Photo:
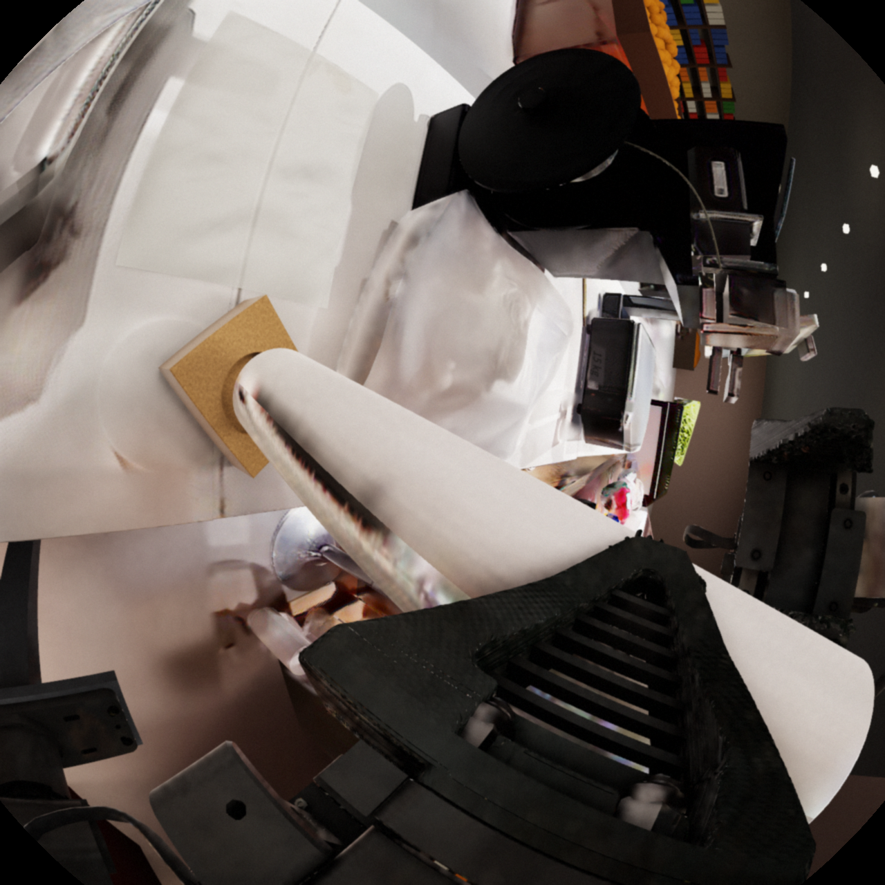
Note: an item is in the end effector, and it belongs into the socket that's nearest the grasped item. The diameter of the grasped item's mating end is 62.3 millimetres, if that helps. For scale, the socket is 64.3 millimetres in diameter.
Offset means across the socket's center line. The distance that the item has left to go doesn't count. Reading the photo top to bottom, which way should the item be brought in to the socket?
Toward the bottom

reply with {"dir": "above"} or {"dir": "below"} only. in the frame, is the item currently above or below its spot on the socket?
{"dir": "above"}

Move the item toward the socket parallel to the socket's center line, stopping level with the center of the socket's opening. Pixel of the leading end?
[253, 389]

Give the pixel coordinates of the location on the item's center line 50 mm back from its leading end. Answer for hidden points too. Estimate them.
[306, 418]

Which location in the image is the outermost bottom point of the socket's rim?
[252, 437]

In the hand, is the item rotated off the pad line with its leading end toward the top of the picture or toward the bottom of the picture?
Up

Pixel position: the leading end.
[276, 393]

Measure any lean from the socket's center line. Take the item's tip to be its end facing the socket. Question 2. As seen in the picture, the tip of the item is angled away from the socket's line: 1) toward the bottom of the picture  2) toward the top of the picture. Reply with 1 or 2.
2

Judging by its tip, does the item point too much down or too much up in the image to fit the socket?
up

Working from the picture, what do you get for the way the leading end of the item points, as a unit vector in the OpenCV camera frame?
[-0.67, -0.38, 0.64]

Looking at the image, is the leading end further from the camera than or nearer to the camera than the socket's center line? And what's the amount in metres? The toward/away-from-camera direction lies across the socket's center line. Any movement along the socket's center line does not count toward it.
Nearer, 0.0069 m

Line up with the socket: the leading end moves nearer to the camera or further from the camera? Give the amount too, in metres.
Further, 0.0069 m

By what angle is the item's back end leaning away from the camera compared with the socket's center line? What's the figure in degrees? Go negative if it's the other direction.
-5
